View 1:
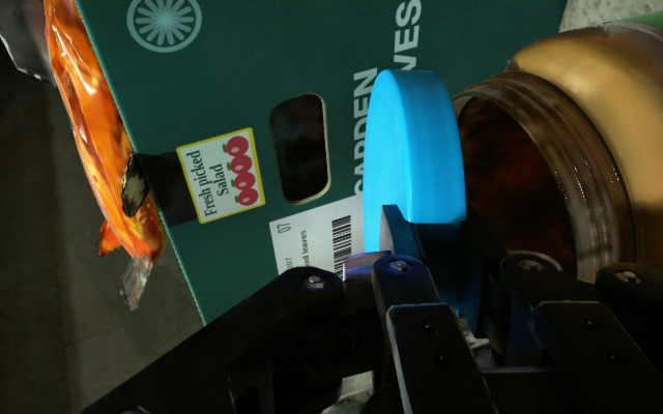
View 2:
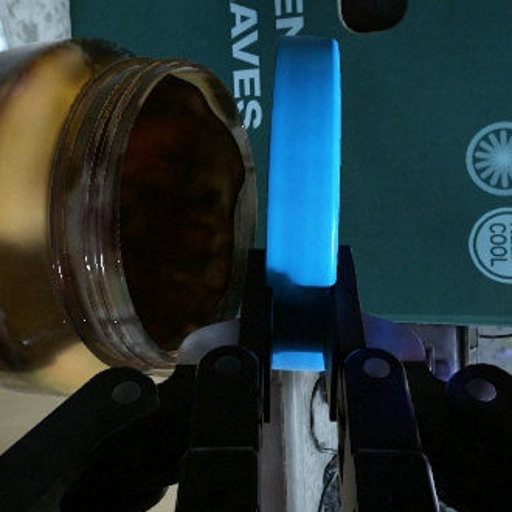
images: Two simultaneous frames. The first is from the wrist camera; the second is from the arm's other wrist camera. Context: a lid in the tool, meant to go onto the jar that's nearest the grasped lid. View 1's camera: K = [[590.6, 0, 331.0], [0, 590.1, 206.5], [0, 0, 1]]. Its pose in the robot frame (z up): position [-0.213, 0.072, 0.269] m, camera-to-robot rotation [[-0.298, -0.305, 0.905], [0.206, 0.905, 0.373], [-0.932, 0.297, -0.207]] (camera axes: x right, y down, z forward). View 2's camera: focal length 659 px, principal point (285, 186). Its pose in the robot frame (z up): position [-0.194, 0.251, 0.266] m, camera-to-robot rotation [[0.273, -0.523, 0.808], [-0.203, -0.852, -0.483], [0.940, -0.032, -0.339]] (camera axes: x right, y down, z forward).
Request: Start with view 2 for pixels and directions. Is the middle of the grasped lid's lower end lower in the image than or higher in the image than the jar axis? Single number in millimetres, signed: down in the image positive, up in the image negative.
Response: -2.2
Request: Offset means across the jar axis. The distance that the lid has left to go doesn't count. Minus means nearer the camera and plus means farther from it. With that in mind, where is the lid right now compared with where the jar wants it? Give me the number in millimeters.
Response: +10.6 mm
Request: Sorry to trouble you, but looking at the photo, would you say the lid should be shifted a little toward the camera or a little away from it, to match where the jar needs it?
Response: toward
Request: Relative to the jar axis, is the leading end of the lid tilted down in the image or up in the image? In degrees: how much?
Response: 3° up
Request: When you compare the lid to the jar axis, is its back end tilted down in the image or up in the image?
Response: Down
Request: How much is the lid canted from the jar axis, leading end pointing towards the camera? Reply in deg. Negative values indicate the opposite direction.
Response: 18
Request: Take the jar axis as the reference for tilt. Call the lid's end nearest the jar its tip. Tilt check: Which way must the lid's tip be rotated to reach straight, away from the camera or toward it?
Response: The tip must be rotated 18° away from the camera.
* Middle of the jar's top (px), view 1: (492, 215)
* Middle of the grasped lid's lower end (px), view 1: (426, 212)
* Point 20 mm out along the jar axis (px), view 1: (438, 233)
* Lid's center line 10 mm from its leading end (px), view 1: (397, 212)
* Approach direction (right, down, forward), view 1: [0.93, -0.30, 0.21]
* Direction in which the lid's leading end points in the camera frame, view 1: [1.00, -0.02, 0.07]
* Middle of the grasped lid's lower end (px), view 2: (275, 200)
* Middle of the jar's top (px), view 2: (201, 209)
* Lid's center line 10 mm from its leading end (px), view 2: (310, 201)
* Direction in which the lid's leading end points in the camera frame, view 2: [-1.00, -0.03, 0.03]
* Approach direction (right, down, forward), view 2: [-0.94, 0.03, 0.34]
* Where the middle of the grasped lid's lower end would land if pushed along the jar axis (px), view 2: (217, 202)
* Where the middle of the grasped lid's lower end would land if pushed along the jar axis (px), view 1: (475, 195)
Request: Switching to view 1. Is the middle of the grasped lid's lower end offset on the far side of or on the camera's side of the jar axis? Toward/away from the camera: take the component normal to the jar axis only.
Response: Far side
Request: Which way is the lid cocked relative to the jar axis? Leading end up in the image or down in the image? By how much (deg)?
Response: 17° down
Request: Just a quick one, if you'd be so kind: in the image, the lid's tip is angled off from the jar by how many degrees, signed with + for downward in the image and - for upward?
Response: +17°
